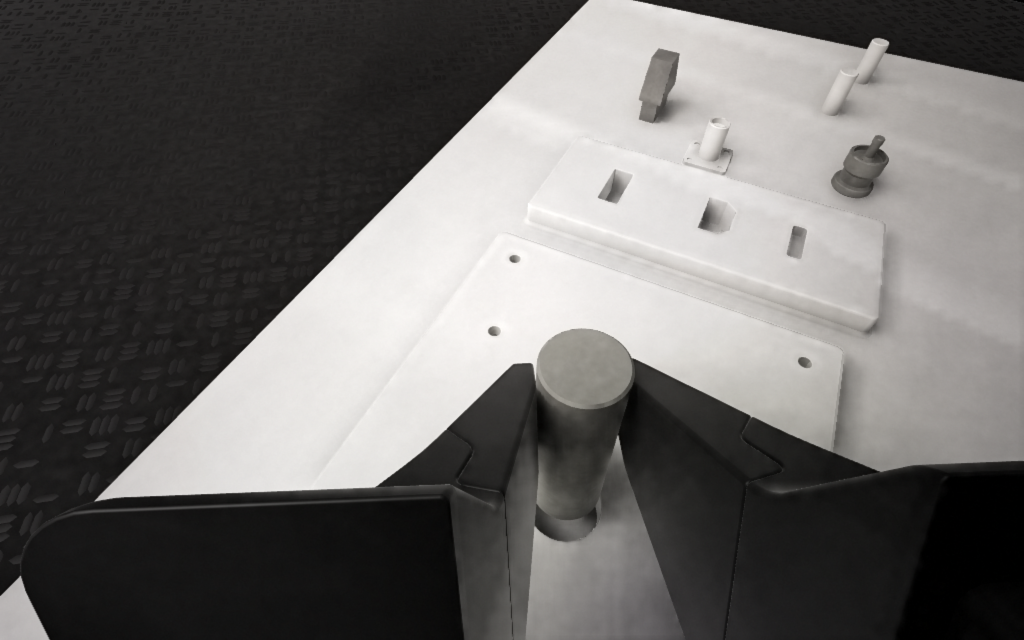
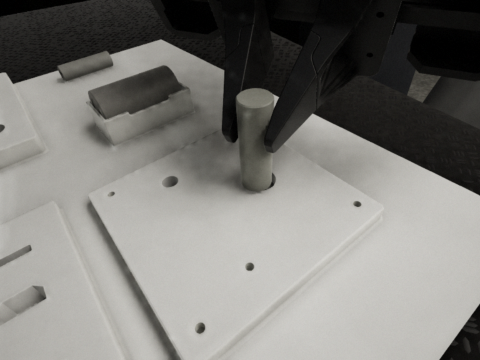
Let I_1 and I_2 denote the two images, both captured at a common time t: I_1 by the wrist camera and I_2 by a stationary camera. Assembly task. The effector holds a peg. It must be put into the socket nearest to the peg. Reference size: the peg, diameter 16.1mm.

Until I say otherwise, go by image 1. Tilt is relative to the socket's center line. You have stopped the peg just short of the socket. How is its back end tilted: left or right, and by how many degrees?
Left, 2°

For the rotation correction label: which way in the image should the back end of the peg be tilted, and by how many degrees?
Right, 2°

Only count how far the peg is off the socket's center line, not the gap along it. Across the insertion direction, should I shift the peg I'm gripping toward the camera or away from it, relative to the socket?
I should shift it toward the camera.

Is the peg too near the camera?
No
